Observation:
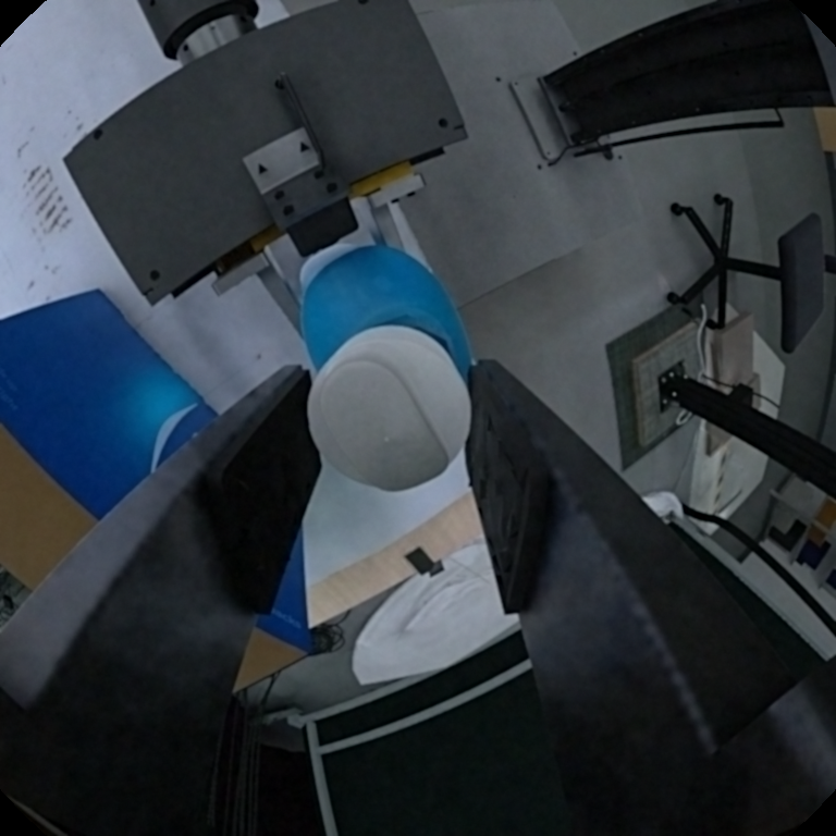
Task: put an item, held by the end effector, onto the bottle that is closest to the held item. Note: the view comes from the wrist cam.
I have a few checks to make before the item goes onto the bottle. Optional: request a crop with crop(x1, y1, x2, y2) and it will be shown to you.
crop(220, 270, 540, 590)
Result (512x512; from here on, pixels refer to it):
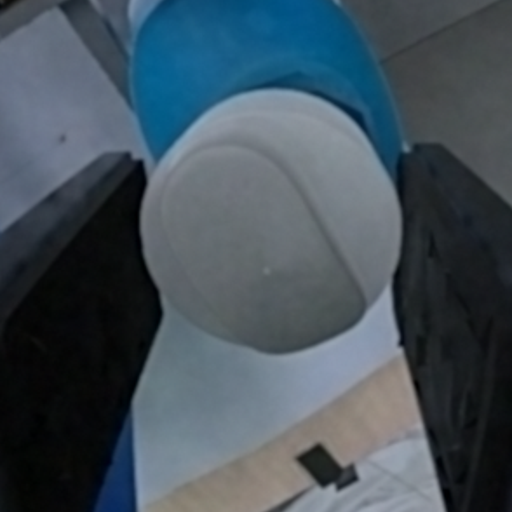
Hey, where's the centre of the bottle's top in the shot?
[310, 159]
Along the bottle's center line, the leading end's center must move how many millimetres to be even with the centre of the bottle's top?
13 mm
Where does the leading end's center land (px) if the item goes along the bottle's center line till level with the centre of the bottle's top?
[257, 169]
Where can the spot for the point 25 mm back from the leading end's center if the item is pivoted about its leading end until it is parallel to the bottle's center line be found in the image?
[325, 274]
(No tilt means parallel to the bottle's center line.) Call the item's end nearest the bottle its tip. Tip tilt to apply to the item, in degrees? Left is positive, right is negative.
+15°
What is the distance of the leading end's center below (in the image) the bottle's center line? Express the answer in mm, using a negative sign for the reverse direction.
1
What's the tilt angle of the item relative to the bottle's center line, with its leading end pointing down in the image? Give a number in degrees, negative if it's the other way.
1
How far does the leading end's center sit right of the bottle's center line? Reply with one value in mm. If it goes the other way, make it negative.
-9
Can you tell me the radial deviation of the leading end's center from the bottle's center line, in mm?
9 mm
